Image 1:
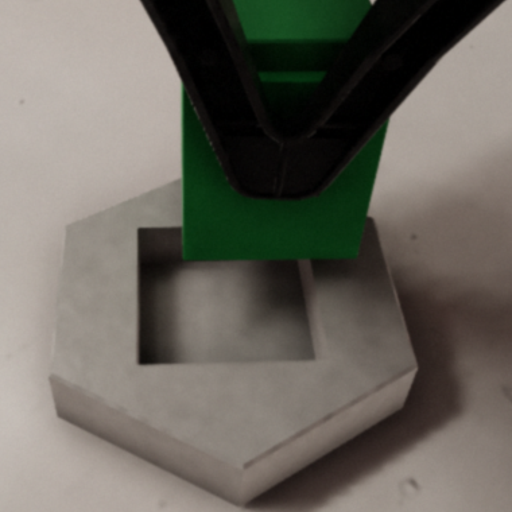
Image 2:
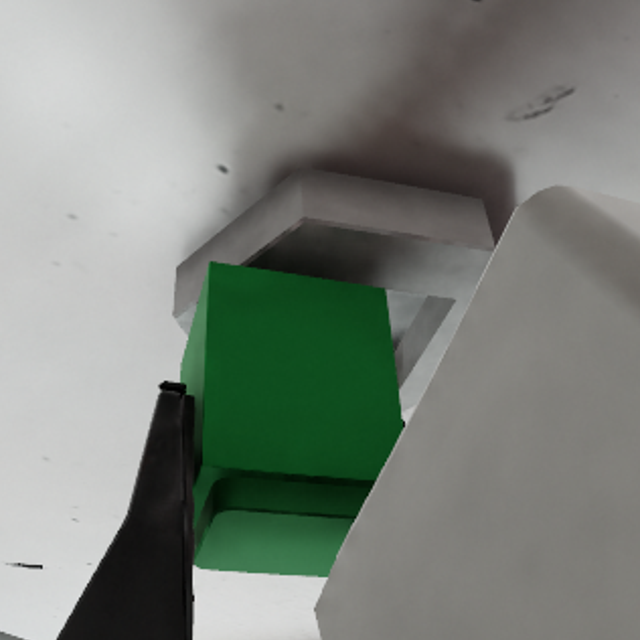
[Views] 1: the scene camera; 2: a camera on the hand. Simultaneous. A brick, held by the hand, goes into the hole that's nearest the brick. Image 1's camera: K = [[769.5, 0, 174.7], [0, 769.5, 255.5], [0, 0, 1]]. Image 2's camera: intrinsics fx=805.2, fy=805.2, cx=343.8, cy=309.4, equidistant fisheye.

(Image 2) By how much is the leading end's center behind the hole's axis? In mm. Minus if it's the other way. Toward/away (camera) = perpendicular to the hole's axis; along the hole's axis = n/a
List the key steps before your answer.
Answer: Image 2: leading end at [277, 328], hole at [351, 339]
Image 1: leading end at [262, 201], hole at [226, 288]
Let g be the gap along the axis, d the offset away from image 2's camera, and s the offset to the right in image 2
s ≈ -14.1 mm
In image 2 it looks -3.4 mm out along the axis: 0.81 g + 0.58 d + 0.03 s = -3.4
In image 1 it looks 6.0 mm across the axis (right is positive): -0.91 d + 0.41 s = 6.0
Solving: g = 5.6 mm, d = -12.9 mm
Answer: -12.9
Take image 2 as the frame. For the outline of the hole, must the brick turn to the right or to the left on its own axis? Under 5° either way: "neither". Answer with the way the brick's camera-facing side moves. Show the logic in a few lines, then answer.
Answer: Across its leading end, its midline runs from [193, 316] to [357, 339]
Matched to the hole, that would run from [193, 317] to [358, 338]
So it's rolled about 1° to the right
Answer: neither
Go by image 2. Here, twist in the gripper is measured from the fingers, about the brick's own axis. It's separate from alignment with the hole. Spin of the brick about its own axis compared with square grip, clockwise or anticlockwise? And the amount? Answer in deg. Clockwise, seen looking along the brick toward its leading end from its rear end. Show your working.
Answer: Across its leading end, its midline runs from [193, 316] to [357, 339]
Square in the fingers, that would run from [193, 316] to [357, 339]
So it's rolled about 0°
Answer: 0°
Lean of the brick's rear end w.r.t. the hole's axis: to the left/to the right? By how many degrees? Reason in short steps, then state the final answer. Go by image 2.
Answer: Leading end at [277, 328]
30 mm back along its center line: [281, 473]
If it were straight, that would be at [283, 473]
The difference has a component of 1.5 px to the left
At about 6.02 px/mm, that's 1.5 / 6.02 = 0.2 mm
Its rear end leans asin(0.2 / 30) = 0° that way
Answer: 0°
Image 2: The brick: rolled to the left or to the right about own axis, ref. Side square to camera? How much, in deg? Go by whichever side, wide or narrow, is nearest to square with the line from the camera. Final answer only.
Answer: 15° right
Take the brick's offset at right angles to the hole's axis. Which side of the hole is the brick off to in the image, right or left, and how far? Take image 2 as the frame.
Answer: Left, 14.1 mm
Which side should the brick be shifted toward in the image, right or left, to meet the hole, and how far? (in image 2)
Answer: Right, 14.1 mm
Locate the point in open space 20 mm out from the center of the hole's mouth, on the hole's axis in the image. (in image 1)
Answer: [231, 210]
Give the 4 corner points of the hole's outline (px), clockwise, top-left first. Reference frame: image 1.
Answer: [137, 227], [302, 223], [330, 359], [136, 364]
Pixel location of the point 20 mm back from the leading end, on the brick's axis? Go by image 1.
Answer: [270, 117]
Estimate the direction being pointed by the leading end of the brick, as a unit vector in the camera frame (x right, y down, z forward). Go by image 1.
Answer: [0.01, 0.69, 0.73]
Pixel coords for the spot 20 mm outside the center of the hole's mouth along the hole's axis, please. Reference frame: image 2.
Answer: [359, 424]
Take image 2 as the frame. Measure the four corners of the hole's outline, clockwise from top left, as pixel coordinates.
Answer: [291, 276], [456, 299], [399, 390], [254, 375]
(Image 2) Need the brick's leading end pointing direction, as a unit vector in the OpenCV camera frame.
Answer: [-0.07, -0.79, 0.61]
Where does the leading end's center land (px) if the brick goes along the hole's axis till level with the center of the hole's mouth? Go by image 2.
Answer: [276, 304]
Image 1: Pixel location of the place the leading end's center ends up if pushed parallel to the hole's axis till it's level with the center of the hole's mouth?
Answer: [260, 222]
